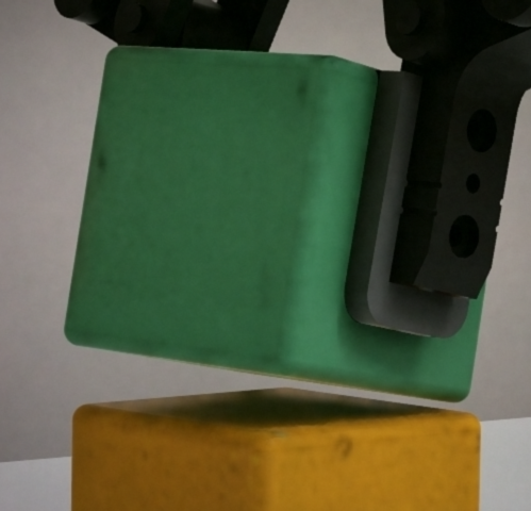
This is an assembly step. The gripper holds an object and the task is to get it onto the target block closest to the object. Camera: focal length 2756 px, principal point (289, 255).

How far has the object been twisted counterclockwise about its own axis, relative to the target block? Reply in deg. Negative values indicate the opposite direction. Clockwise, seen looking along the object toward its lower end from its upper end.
8

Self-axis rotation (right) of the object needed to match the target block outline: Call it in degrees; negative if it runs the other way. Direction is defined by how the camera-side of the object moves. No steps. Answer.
-8
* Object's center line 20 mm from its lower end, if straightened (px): (268, 247)
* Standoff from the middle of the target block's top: 0.0054 m

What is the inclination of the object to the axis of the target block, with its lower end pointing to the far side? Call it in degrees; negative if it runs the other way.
-7
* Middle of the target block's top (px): (276, 407)

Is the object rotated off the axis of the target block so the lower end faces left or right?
Left

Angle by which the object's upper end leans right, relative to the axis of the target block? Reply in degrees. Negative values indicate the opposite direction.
8
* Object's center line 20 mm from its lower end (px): (285, 249)

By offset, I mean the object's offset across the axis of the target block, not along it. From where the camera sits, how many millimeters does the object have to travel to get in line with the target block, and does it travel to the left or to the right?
1.7 mm, to the right
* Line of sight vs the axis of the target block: 83°

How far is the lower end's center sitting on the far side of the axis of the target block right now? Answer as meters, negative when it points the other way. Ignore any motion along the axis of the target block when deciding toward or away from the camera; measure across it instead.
-0.0014
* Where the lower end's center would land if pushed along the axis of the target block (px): (265, 408)
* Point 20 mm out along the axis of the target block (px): (278, 281)

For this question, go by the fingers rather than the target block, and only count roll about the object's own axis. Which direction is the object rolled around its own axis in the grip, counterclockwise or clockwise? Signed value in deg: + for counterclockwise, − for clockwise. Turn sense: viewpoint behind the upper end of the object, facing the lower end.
7
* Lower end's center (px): (266, 374)
